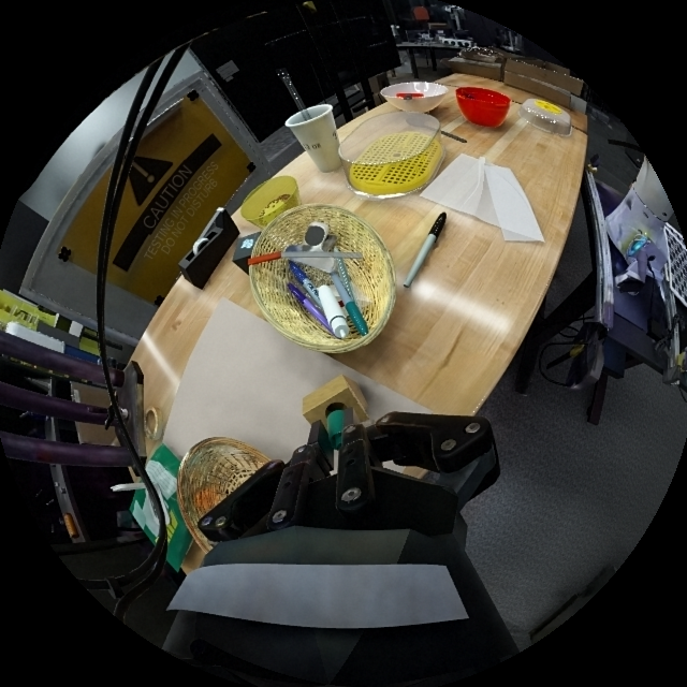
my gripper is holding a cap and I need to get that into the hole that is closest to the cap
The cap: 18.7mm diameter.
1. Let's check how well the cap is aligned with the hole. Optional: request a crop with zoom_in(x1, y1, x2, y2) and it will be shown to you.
zoom_in(270, 360, 380, 470)
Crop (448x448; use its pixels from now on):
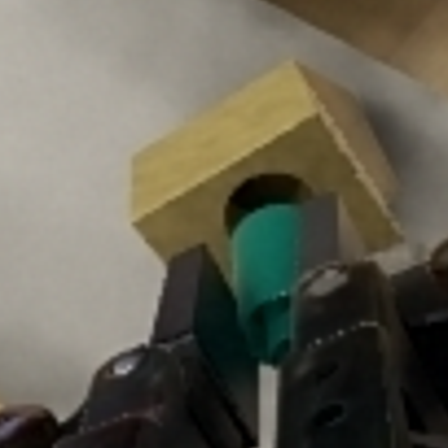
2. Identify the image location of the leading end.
(280, 247)
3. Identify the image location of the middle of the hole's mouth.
(271, 215)
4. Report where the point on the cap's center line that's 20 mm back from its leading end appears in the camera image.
(287, 301)
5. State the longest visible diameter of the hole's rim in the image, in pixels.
96 px
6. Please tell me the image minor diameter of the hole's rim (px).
83 px
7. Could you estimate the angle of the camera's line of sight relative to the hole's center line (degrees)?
27.6°
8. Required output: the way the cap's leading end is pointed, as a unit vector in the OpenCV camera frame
[-0.08, -0.19, 0.98]
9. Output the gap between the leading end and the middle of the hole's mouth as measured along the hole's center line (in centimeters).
1.30 cm
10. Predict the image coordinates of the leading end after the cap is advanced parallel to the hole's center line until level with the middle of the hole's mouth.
(272, 217)
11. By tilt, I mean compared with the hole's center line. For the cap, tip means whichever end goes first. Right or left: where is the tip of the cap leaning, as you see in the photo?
right
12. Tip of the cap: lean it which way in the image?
Left
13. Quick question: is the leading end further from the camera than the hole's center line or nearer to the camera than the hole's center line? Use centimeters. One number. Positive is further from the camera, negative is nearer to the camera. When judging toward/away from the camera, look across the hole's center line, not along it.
0.04
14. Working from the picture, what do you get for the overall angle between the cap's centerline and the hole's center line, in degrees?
3.8°
